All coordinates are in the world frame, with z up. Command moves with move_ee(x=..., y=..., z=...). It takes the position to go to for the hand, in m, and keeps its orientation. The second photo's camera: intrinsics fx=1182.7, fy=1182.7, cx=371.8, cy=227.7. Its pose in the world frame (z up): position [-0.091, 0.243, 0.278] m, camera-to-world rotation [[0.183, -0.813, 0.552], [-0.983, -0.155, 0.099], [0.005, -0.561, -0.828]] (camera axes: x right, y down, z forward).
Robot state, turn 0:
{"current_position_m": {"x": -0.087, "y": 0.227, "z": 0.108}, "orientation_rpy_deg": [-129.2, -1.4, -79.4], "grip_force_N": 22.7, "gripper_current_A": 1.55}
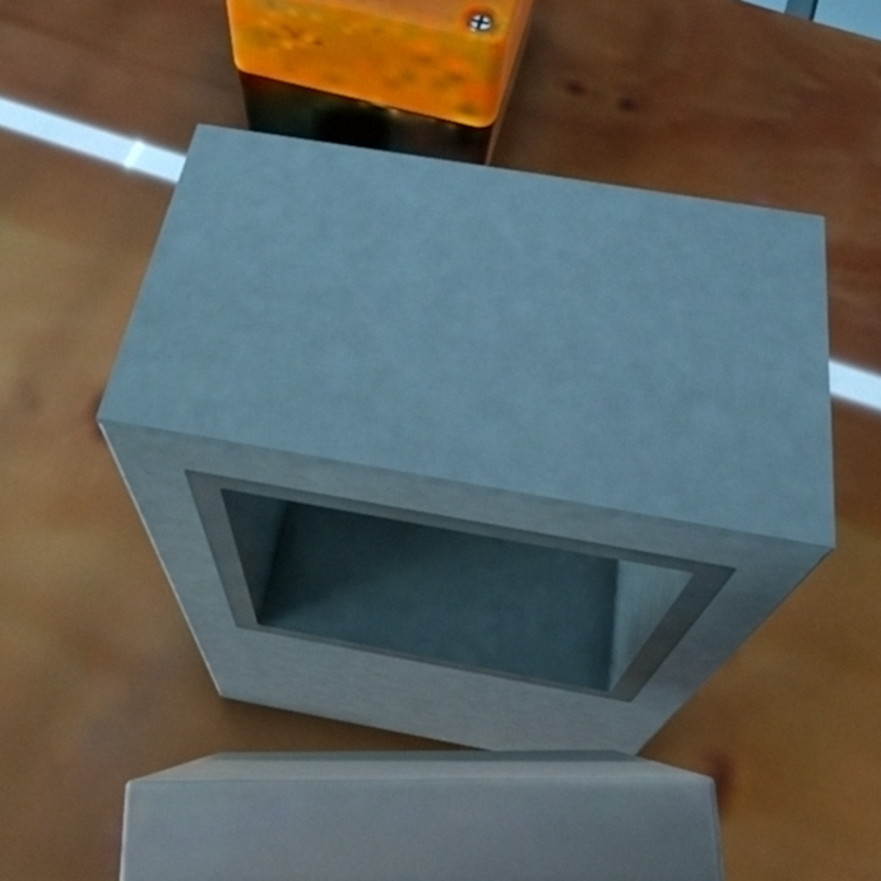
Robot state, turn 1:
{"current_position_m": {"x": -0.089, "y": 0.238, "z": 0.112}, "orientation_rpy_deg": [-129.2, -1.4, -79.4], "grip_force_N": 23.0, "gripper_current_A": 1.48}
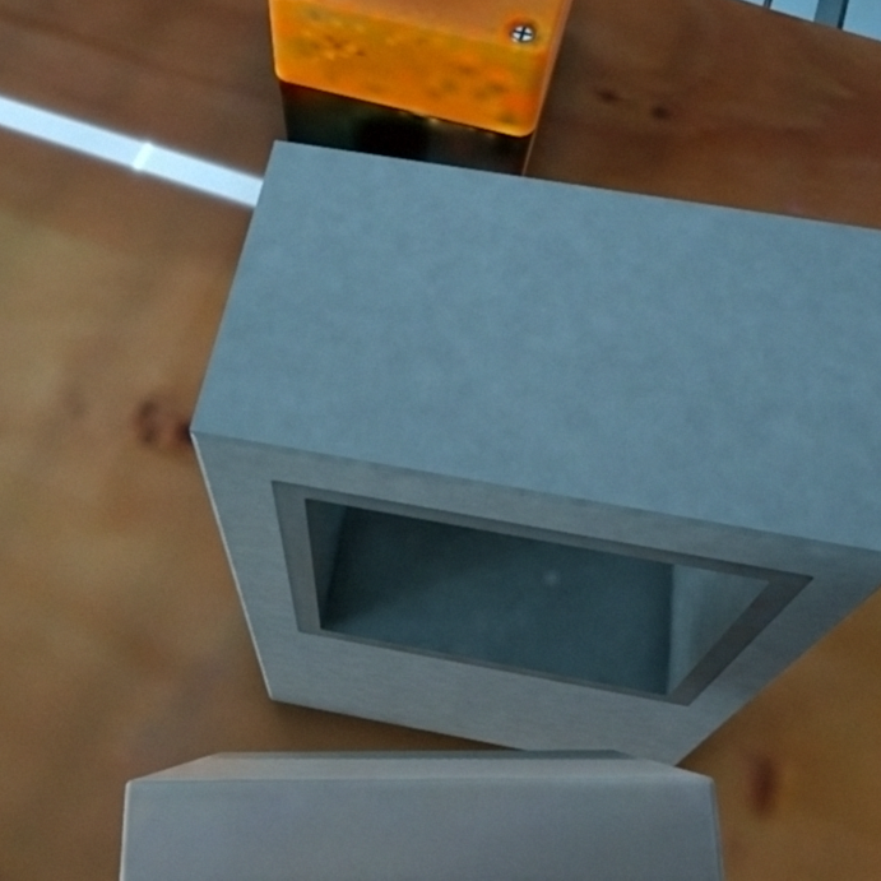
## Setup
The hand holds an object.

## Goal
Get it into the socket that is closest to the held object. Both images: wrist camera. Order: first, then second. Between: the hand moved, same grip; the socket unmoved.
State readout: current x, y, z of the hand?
{"x": -0.089, "y": 0.238, "z": 0.112}
